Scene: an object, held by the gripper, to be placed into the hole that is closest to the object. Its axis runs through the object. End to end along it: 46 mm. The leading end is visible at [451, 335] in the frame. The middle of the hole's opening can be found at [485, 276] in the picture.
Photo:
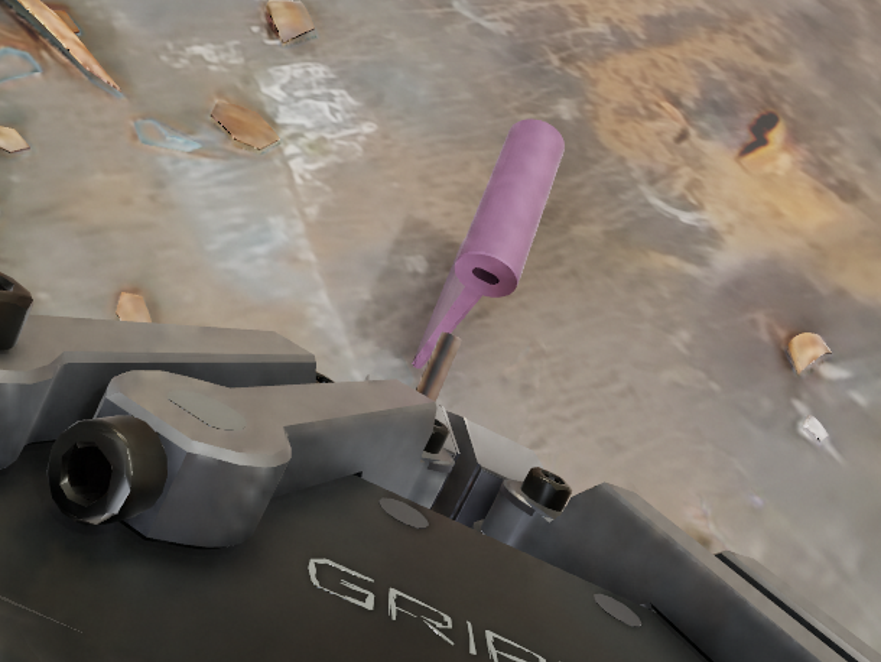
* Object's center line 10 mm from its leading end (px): [433, 379]
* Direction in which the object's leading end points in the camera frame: [0.36, -0.86, 0.36]
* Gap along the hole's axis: 20.4 mm
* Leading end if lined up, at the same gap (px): [457, 350]
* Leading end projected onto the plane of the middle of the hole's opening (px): [480, 260]
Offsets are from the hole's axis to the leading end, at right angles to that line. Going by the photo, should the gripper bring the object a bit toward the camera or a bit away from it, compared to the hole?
A bit away from the camera, 4.7 mm.
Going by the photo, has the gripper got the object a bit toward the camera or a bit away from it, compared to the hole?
A bit toward the camera, 4.7 mm.
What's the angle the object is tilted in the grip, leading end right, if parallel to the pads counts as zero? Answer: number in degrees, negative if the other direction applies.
-1
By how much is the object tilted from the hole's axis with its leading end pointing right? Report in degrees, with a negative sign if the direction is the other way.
1
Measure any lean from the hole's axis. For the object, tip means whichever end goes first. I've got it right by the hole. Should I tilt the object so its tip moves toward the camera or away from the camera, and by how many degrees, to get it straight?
Tip away from the camera, 12°
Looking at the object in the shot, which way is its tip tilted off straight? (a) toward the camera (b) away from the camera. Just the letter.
a
